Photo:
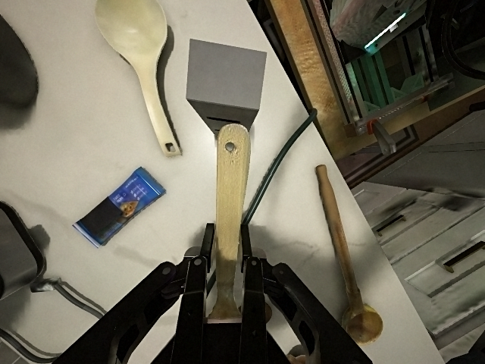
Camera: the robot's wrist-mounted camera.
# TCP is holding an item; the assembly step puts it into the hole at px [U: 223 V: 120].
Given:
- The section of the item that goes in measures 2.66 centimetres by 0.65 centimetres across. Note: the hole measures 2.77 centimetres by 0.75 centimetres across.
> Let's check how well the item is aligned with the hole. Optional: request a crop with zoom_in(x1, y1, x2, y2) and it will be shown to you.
zoom_in(120, 50, 310, 240)
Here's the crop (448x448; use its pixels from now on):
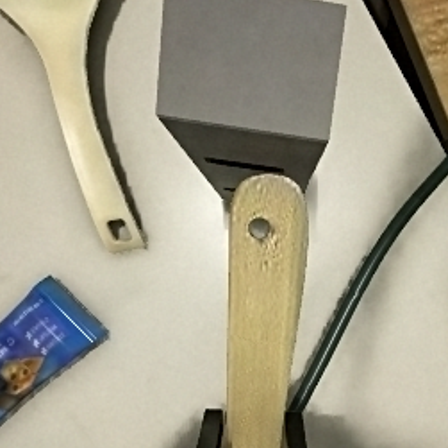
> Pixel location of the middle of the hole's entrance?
(244, 165)
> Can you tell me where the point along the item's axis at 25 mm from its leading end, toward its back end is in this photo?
(267, 248)
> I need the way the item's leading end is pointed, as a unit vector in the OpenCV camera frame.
[0.07, -0.96, -0.28]
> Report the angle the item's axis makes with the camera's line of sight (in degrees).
85
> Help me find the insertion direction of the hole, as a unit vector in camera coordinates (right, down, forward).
[0.12, -0.98, -0.13]
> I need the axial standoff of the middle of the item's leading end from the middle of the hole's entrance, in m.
0.0060
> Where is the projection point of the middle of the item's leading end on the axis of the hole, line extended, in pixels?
(243, 181)
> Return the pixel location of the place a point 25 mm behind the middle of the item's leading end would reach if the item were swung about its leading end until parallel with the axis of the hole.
(263, 248)
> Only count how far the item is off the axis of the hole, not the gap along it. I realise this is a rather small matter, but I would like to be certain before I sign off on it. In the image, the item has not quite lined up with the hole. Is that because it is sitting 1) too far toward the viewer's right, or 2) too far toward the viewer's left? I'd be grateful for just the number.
1
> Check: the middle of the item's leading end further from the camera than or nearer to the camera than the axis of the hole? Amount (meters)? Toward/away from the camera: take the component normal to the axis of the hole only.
Can't tell exactly from this view: probably between 0.0240 m nearer and 0.0120 m nearer. A closer look or another angle would help.
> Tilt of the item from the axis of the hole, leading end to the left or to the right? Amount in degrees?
4° left
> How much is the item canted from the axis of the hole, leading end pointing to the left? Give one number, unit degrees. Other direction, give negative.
+4
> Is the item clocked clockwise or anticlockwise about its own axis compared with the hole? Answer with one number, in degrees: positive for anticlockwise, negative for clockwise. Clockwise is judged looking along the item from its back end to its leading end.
-2
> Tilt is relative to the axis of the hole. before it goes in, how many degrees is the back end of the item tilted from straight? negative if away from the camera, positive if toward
-8°
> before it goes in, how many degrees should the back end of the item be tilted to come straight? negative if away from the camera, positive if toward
+8°
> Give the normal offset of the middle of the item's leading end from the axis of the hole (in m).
0.0214
